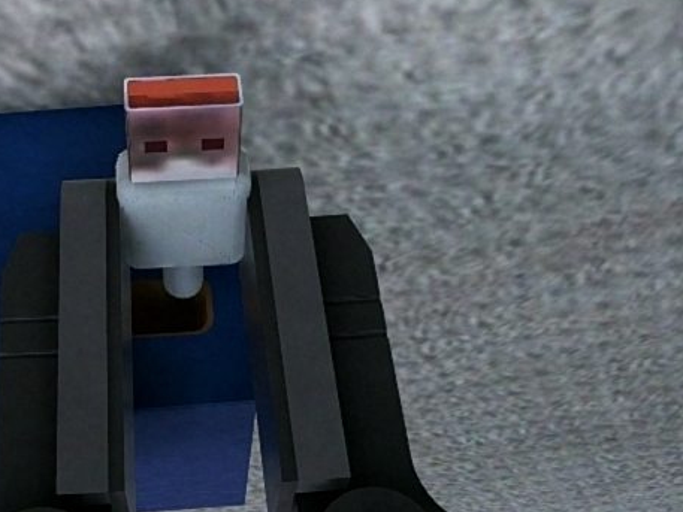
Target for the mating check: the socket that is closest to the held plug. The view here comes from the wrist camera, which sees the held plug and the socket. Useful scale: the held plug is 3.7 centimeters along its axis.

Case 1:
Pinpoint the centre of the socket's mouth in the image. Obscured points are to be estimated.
[147, 307]
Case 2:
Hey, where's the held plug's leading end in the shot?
[183, 282]
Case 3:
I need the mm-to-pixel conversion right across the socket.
7.5
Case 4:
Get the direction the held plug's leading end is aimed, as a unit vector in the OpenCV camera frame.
[0.02, 0.62, 0.78]
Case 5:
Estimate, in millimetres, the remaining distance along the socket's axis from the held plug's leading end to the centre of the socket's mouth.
7.3 mm
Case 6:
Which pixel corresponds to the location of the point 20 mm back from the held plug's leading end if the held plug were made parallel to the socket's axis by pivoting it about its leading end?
[180, 202]
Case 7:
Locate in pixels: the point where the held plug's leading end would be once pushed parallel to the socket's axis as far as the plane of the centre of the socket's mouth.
[183, 307]
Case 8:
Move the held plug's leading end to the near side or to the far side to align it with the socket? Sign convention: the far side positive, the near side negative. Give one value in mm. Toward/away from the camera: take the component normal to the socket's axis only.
0.3
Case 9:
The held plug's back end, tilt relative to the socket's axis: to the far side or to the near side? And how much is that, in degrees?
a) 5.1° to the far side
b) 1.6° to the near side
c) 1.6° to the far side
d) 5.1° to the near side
a
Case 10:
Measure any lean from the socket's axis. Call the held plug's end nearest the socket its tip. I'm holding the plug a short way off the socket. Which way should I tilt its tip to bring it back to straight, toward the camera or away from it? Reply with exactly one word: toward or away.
away
